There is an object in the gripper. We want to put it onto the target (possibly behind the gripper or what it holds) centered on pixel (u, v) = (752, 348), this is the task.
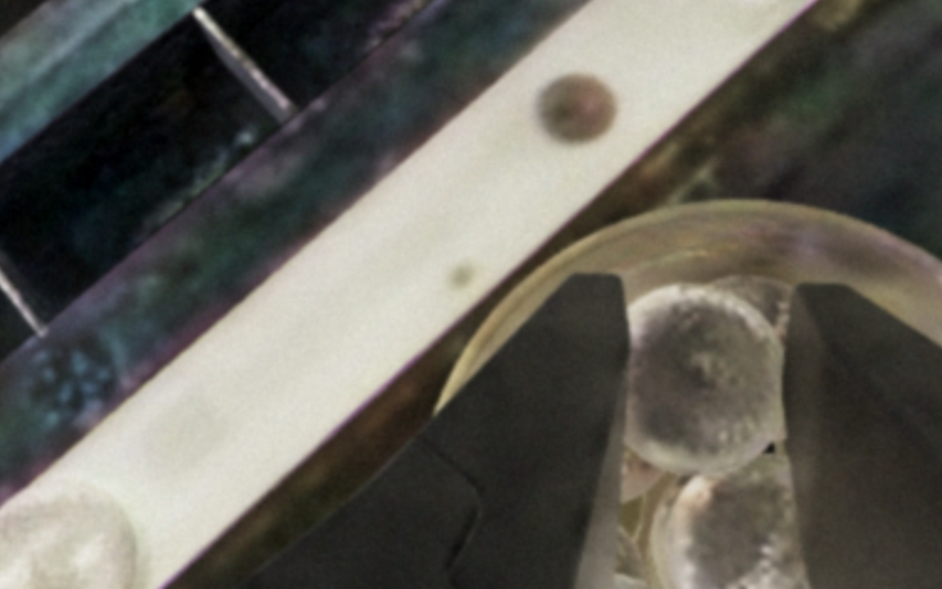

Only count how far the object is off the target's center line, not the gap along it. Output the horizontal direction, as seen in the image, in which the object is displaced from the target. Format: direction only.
left
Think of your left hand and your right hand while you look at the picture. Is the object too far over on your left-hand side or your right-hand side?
It's too far over on the left-hand side.
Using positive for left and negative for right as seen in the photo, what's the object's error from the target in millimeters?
+6.1 mm
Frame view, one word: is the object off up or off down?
down
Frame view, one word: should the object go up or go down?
up
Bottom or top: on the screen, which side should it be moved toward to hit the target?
top
